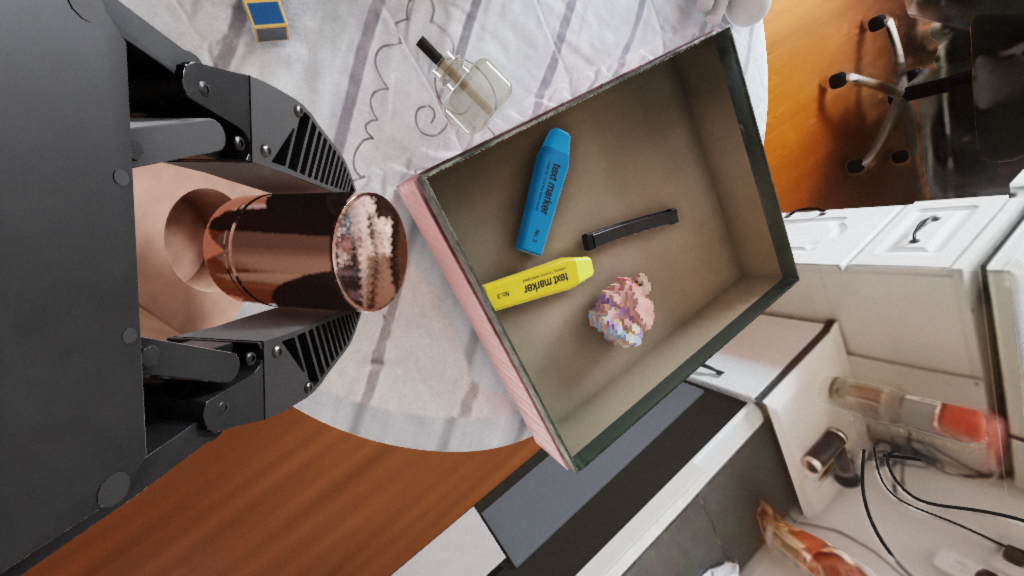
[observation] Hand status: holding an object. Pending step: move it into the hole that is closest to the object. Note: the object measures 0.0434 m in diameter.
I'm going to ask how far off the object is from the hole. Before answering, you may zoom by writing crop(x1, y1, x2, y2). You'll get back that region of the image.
crop(60, 0, 600, 540)
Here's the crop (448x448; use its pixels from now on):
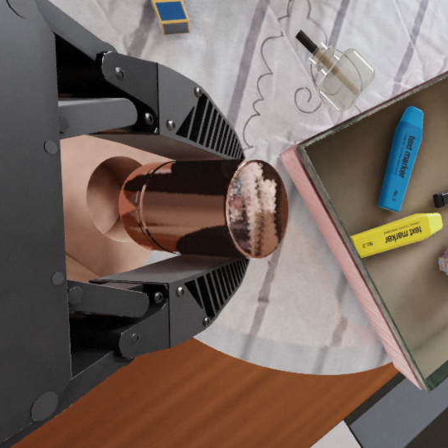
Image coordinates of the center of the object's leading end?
[162, 207]
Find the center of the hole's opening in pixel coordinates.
[126, 199]
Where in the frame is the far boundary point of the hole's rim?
[157, 201]
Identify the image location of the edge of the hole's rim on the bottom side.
[126, 241]
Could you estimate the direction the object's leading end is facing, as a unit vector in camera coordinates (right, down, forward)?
[-0.95, -0.04, 0.32]
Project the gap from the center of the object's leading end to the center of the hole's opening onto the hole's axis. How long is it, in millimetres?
32.0 mm
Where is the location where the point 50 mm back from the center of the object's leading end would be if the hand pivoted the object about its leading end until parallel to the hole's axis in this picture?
[260, 211]
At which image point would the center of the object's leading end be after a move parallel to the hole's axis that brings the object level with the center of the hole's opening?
[103, 205]
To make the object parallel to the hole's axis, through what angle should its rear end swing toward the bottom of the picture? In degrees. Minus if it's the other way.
+1
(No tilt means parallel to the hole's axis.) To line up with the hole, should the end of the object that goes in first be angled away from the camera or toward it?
toward
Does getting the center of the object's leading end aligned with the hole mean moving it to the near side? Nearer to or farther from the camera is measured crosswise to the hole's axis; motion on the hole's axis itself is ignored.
no
